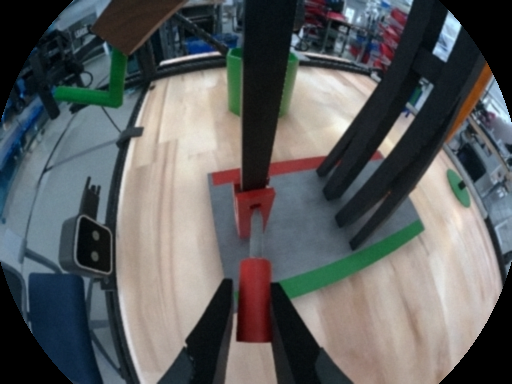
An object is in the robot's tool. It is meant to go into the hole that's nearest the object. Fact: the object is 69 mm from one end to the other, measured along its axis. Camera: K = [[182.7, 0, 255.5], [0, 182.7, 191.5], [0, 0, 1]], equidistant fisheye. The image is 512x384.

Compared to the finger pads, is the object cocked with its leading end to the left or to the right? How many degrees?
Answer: 1 deg right
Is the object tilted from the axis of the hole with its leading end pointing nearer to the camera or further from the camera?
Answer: further
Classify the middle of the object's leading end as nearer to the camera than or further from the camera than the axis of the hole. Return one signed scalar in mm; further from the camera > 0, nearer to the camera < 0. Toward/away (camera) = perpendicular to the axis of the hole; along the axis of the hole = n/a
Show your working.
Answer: Leading end at (257, 209), hole at (255, 207)
Gap along the axis ≈ 3.9 mm
Pushed straight in, it lands at (255, 203)
Its miss has a component of 4.0 px nearer to the camera
Scale that way ≈ 0.74 px/mm
Offset = 4.0 / 0.74 = 5.4 mm
So: -5.4
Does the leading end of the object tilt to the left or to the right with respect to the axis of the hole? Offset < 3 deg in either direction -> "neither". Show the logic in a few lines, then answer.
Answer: Leading end at (257, 209)
50 mm back along its center line: (255, 299)
If it were straight, that would be at (282, 297)
The difference has a component of 25.1 px to the left
At about 2.21 px/mm, that's 25.1 / 2.21 = 11.4 mm
Its tail end leans asin(11.4 / 50) = 13° that way, so its leading end points to the right
So: right
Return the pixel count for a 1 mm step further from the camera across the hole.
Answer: 0.7
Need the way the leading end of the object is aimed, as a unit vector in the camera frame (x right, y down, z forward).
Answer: [0.02, -0.70, 0.71]
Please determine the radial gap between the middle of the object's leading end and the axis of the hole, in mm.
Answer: 5.4
